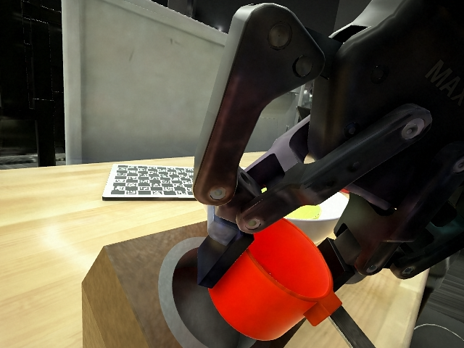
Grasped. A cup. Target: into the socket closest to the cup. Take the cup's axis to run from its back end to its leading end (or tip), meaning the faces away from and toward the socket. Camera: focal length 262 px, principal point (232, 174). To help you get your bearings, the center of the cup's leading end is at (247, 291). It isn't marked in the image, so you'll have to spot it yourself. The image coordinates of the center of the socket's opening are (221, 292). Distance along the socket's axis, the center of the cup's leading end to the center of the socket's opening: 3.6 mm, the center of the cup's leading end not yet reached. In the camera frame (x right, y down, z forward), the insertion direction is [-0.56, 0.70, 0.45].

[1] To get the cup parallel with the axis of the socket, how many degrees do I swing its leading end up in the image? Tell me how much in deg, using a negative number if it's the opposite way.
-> 5
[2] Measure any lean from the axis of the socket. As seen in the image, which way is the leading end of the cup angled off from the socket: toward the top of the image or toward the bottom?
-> bottom
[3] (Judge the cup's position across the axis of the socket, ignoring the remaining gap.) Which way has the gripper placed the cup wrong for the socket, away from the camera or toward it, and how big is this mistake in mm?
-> Away from the camera, 12 mm.
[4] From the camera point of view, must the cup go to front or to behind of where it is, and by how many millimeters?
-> To front, 12 mm
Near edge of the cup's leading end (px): (219, 317)
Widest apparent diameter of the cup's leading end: 101 px
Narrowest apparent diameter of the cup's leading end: 65 px
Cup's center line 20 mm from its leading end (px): (268, 268)
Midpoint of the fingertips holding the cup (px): (250, 286)
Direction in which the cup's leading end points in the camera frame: [-0.50, 0.76, 0.41]
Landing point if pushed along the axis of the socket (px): (243, 294)
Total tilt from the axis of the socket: 6°
